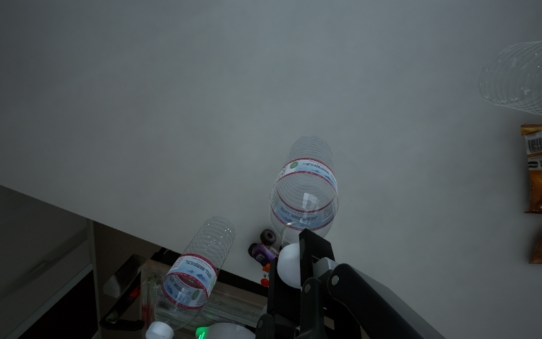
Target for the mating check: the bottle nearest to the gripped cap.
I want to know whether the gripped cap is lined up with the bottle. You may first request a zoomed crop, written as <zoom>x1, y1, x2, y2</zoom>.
<zoom>260, 210, 360, 310</zoom>
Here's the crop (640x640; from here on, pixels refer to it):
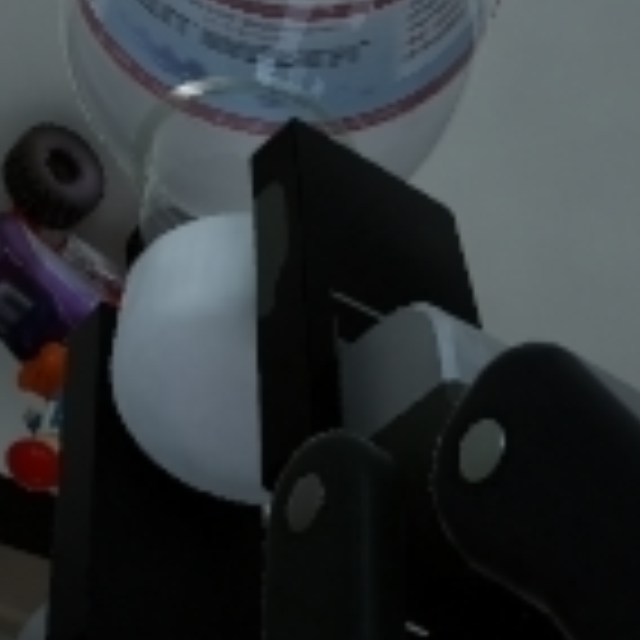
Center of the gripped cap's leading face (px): (258, 320)
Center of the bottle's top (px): (237, 234)
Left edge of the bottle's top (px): (139, 217)
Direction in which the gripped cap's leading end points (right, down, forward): [0.20, -0.39, 0.90]
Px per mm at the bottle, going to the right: 8.9
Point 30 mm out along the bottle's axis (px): (208, 451)
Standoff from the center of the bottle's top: 15 mm
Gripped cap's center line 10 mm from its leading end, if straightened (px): (250, 397)
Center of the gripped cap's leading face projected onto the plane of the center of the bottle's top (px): (269, 219)
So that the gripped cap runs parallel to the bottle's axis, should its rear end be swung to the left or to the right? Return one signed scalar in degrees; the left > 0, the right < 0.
-0.6
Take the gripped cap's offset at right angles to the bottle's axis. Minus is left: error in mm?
3 mm
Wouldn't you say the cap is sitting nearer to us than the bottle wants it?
Yes
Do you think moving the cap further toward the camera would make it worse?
Yes
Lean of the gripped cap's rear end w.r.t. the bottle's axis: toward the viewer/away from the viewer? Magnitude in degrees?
Toward, 1.3°
